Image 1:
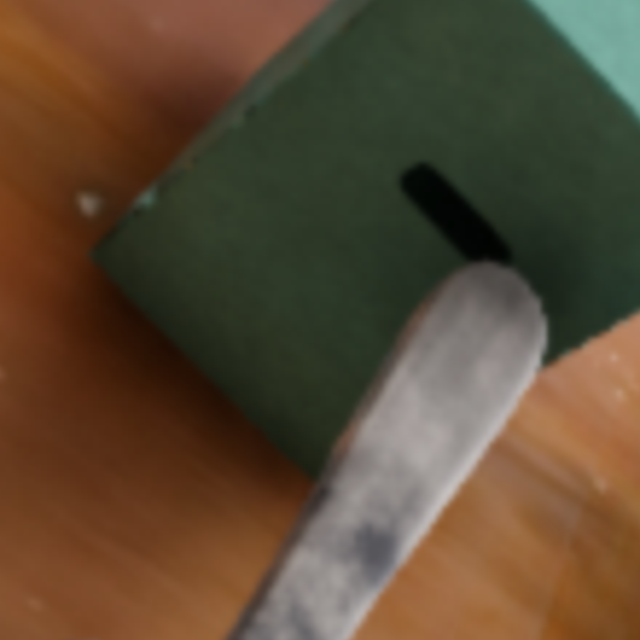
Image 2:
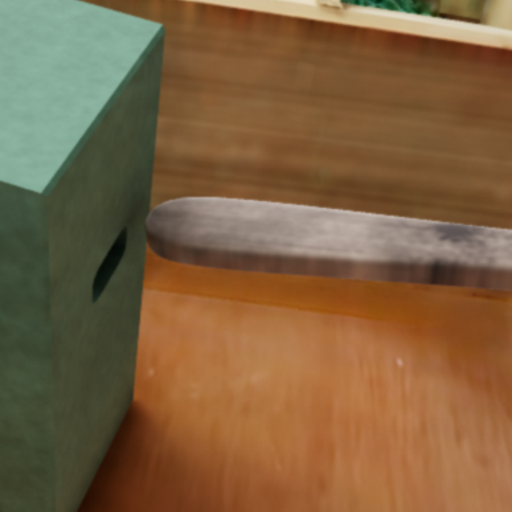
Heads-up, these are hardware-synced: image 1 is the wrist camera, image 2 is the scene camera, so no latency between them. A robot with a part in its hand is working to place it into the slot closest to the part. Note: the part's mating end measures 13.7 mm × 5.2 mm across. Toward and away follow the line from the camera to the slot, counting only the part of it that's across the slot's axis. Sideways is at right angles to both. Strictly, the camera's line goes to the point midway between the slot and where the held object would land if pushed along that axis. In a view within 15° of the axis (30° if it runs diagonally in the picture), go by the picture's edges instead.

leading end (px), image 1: (510, 288)
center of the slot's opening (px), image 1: (456, 219)
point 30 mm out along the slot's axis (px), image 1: (312, 395)
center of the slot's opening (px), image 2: (110, 264)
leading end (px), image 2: (148, 225)
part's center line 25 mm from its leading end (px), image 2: (298, 240)
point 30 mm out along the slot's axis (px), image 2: (289, 320)
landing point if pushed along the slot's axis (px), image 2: (130, 220)
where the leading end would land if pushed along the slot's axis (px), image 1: (524, 270)
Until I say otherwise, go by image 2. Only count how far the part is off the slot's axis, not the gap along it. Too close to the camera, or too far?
Too far.
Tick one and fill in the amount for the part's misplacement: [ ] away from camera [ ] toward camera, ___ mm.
Away from camera, 5.2 mm
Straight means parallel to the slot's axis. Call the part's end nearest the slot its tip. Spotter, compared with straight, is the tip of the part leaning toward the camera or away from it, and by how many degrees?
Away from the camera, 9°
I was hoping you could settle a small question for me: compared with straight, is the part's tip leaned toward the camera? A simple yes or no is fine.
No
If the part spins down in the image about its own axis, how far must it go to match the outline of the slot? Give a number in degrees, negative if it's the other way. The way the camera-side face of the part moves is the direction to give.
-1
